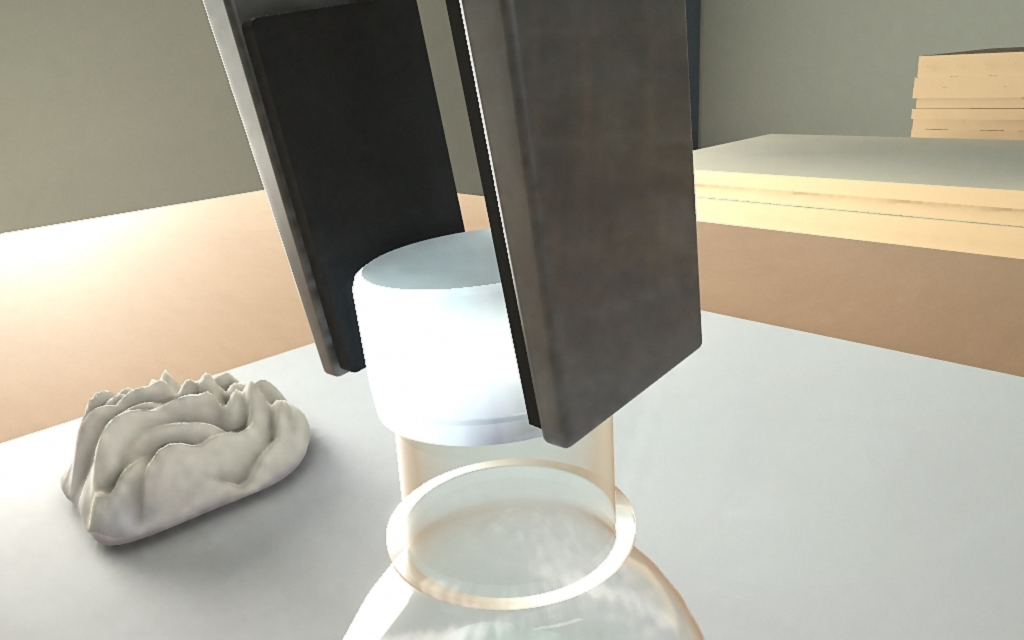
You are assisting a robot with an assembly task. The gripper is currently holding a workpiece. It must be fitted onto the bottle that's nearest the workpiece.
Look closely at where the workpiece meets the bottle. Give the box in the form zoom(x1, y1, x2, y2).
zoom(280, 160, 660, 540)
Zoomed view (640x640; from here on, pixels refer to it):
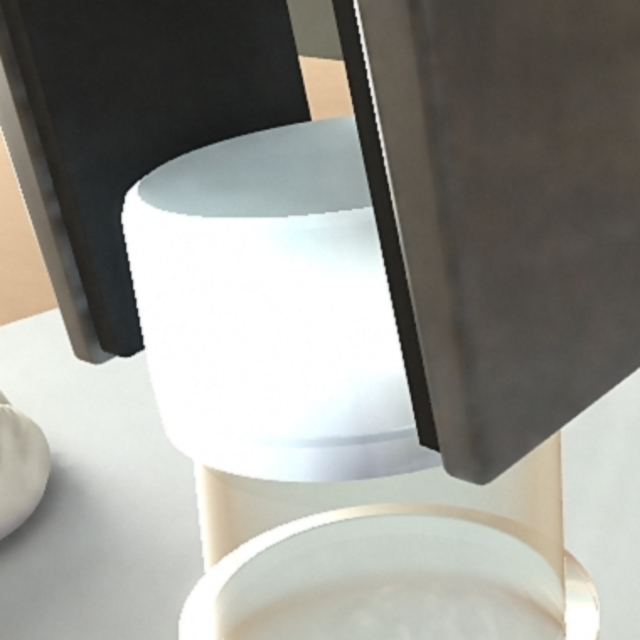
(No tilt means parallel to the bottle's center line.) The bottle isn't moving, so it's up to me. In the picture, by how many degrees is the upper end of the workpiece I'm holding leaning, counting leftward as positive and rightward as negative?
4°
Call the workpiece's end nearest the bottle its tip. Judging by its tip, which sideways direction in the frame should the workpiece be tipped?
Left
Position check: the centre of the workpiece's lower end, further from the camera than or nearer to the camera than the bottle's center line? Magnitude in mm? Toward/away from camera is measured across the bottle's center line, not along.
further, 0.2 mm
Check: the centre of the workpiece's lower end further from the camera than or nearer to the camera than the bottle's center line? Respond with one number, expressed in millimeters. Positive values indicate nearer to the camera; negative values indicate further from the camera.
-0.2
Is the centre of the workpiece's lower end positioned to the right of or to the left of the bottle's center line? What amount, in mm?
0.0 mm
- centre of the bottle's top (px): x=375, y=417
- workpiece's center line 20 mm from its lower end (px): x=342, y=162
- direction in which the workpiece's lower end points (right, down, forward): [0.12, 0.94, 0.31]
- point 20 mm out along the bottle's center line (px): x=360, y=201
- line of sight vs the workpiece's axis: 67 degrees
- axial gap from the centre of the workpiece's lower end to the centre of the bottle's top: 3.5 mm
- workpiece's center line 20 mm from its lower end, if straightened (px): x=357, y=161
